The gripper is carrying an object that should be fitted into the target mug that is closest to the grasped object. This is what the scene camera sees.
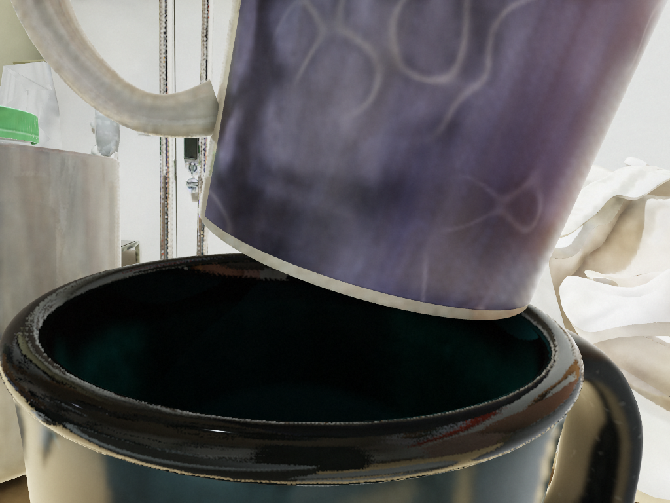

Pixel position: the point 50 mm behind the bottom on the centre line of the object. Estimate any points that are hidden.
(428, 14)

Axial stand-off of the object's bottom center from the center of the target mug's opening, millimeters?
11 mm

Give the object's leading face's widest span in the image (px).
342 px

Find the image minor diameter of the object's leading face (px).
80 px

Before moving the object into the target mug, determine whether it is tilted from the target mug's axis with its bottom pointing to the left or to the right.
Left

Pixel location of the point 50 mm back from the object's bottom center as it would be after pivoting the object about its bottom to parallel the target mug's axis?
(376, 16)

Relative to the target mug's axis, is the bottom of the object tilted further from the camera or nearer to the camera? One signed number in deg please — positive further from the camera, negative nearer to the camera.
6.3

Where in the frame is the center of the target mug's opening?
(311, 291)

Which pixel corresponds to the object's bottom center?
(361, 242)

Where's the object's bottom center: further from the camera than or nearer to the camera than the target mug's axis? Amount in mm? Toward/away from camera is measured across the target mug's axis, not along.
Further, 8 mm

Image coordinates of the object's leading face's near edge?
(367, 303)

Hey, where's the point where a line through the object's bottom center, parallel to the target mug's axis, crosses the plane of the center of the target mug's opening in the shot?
(358, 285)

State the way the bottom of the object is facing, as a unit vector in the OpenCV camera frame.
[-0.26, 0.93, 0.25]
